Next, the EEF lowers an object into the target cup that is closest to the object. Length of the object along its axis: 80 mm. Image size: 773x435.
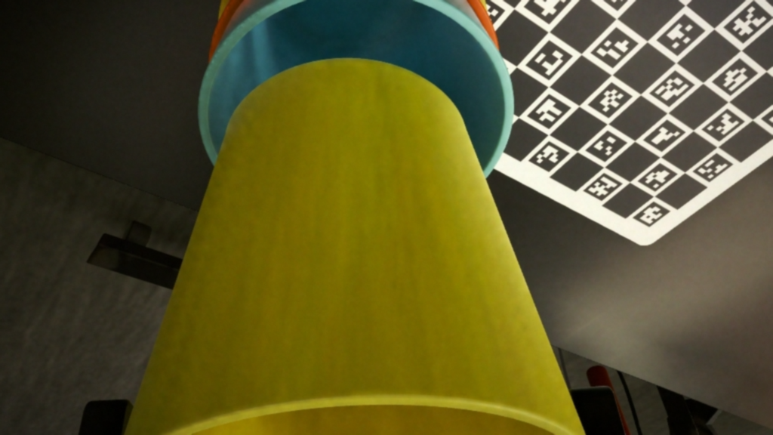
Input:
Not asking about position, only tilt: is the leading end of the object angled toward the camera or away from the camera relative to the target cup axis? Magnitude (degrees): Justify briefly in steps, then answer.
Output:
Leading end at (347, 150)
50 mm back along its center line: (352, 333)
If it were straight, that would be at (354, 320)
The difference has a component of 14.3 px away from the camera
At about 3.01 px/mm, that's 14.3 / 3.01 = 4.8 mm
Its back end leans asin(4.8 / 50) = 6° that way, so its leading end points toward the camera
Final answer: Toward, 6 deg
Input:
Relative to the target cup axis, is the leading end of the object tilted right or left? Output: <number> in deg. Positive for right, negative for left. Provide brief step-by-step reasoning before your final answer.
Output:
Leading end at (347, 150)
50 mm back along its center line: (352, 333)
If it were straight, that would be at (354, 320)
The difference has a component of 3.3 px left
At about 5.19 px/mm, that's 3.3 / 5.19 = 0.6 mm
Its back end leans asin(0.6 / 50) = 1° that way, so its leading end points right
Final answer: +1
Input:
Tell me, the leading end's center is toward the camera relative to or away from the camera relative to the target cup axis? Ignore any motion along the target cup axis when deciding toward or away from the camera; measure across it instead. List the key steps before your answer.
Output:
Leading end at (347, 150), target cup at (358, 130)
Gap along the axis ≈ 6.8 mm
Pushed straight in, it lands at (346, 133)
Its miss has a component of 2.1 px away from the camera
Scale that way ≈ 3.17 px/mm
Offset = 2.1 / 3.17 = 0.7 mm
Final answer: Away
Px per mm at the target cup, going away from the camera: 3.2
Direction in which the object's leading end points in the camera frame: [-0.06, -0.78, 0.62]
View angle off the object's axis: 45 deg
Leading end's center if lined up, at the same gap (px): (359, 147)
